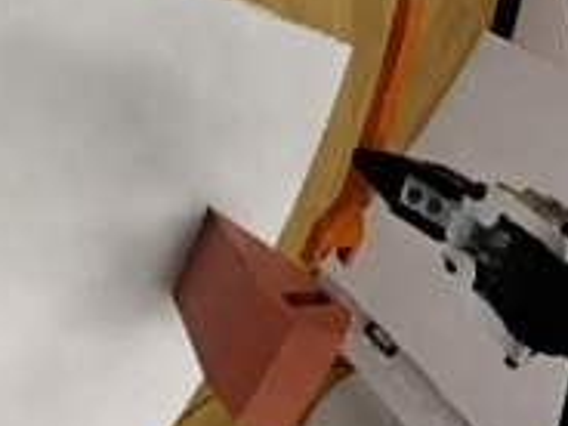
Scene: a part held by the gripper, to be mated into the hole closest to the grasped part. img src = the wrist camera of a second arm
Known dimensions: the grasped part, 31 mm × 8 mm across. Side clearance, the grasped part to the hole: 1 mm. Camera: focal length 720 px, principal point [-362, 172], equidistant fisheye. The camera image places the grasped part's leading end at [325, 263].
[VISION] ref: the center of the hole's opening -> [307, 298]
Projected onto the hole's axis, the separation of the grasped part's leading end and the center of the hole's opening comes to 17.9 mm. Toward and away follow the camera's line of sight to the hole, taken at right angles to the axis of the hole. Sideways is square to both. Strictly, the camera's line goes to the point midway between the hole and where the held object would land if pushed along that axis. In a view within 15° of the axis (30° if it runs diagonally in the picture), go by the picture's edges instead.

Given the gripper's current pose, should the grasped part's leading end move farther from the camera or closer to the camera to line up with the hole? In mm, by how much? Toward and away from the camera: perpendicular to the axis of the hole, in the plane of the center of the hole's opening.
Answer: Hard to tell from this view: probably between 13.0 mm closer and 2.0 mm farther. I'd look again from closer, or from another side.

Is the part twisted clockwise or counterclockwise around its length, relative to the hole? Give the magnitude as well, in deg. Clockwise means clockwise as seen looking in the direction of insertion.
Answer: clockwise, 5°

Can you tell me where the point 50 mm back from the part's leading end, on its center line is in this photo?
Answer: [368, 152]

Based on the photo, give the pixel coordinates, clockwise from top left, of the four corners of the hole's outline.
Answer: [279, 293], [320, 290], [333, 303], [293, 307]

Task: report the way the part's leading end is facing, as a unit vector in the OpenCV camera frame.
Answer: [0.00, 0.89, 0.46]

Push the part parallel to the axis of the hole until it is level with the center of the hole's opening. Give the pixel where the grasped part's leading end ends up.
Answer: [307, 298]
